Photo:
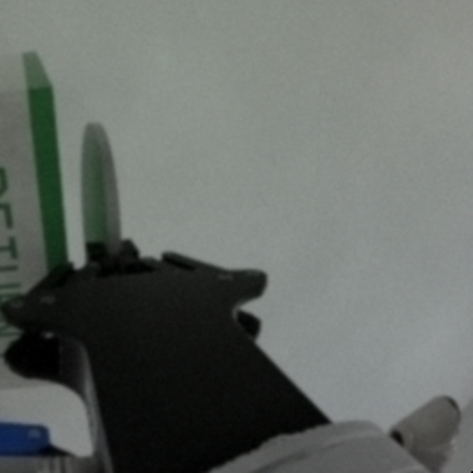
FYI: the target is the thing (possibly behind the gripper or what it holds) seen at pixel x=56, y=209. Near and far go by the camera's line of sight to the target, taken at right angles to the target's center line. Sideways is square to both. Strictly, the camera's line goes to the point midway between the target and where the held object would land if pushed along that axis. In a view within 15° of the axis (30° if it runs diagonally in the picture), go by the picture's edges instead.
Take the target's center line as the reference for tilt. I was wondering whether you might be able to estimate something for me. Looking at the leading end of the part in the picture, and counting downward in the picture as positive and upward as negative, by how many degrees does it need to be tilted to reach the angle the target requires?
+4°
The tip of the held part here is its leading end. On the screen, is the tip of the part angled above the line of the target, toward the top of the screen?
Yes
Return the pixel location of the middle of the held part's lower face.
(91, 216)
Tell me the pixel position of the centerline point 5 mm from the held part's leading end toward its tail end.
(100, 215)
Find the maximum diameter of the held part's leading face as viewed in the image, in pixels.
186 px
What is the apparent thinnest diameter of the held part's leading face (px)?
25 px
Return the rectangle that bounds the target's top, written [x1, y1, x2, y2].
[36, 50, 79, 383]
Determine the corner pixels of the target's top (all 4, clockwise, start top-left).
(36, 50), (53, 85), (79, 383), (58, 265)
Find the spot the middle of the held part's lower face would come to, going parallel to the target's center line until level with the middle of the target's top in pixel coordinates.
(59, 220)
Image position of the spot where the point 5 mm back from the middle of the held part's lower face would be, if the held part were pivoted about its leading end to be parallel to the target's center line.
(100, 215)
